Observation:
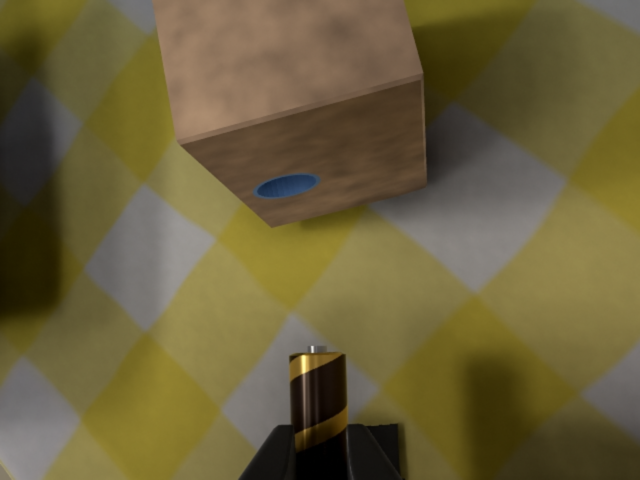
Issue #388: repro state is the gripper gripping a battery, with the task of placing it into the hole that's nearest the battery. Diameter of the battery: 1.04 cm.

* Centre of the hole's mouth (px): (286, 186)
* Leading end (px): (317, 345)
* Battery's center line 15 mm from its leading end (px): (319, 430)
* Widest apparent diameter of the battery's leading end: 54 px
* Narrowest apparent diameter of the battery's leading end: 1 px
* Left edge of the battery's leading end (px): (290, 346)
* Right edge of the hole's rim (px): (316, 180)
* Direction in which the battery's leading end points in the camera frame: [-0.03, -0.99, 0.16]
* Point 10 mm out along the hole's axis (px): (296, 234)
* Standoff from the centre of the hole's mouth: 32 mm
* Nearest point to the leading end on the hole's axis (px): (320, 345)
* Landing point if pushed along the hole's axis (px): (283, 184)
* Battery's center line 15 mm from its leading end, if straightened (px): (334, 429)
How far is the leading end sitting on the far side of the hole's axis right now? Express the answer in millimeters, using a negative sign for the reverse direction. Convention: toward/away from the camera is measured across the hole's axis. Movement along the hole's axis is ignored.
-2
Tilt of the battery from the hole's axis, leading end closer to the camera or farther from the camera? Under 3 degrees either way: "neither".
Closer
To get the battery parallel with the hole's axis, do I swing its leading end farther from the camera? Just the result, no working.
Yes
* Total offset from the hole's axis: 2 mm
